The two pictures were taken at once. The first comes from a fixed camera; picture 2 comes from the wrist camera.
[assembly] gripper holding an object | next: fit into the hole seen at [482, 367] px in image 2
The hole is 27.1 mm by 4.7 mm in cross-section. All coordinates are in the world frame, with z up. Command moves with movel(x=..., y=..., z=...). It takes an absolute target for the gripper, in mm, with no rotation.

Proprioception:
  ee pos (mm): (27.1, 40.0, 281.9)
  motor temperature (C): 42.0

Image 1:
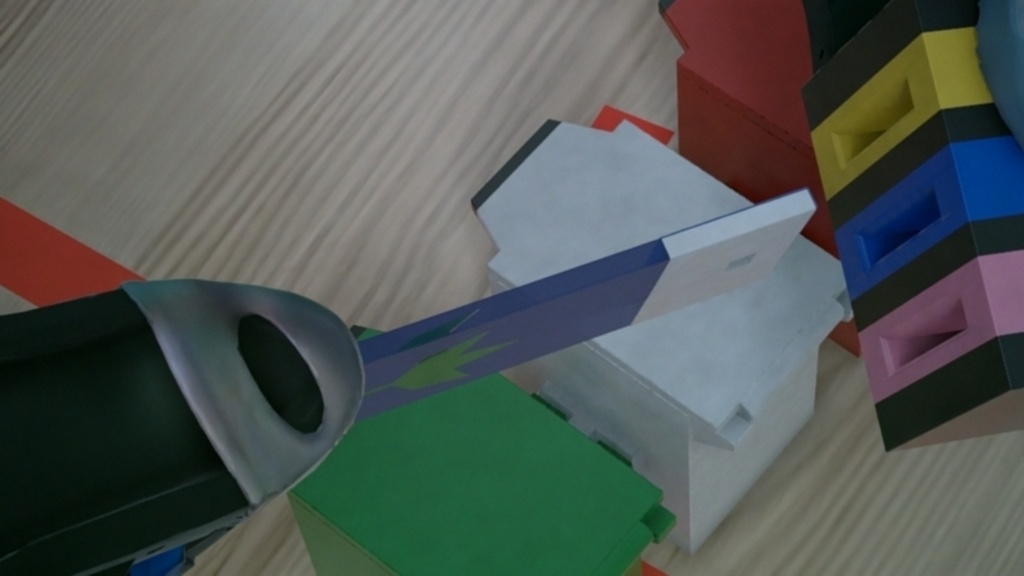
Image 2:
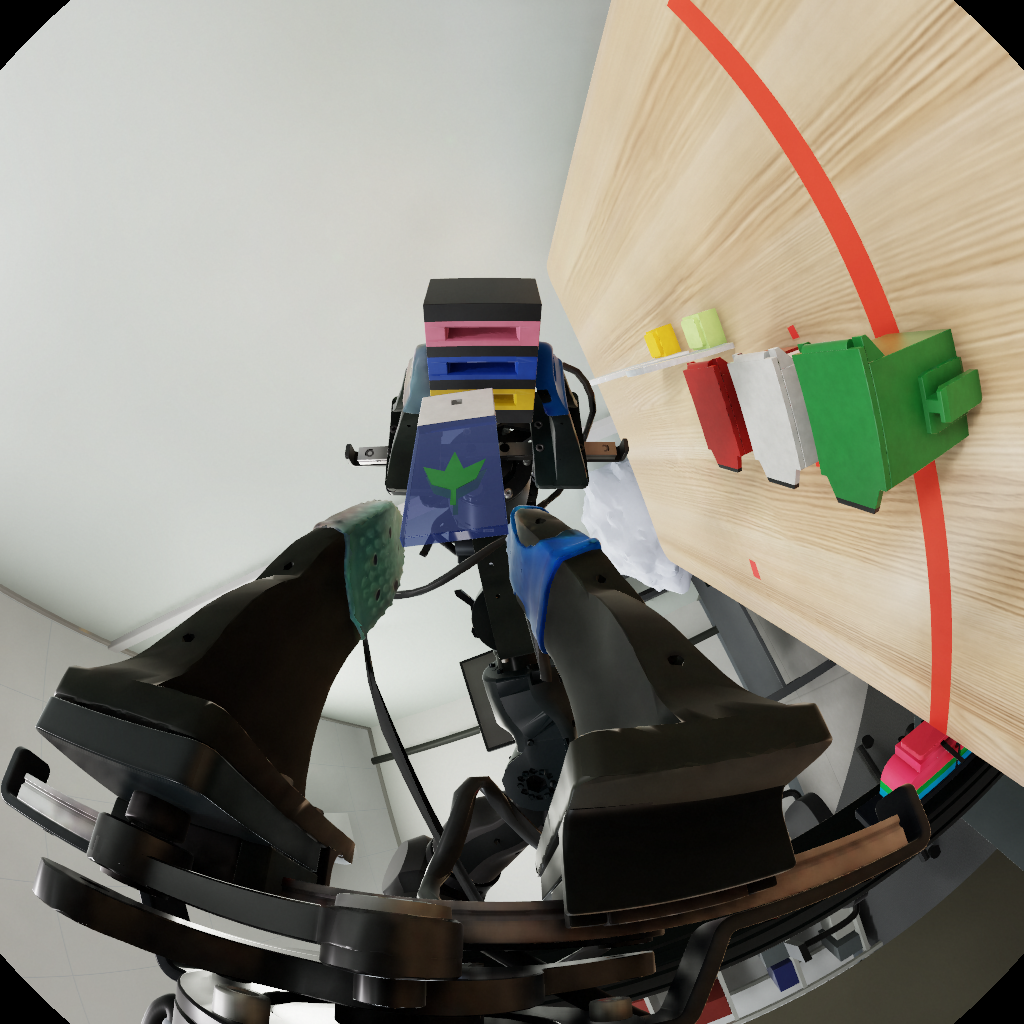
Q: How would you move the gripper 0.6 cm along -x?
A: movel(x=21.1, y=40.0, z=281.9)
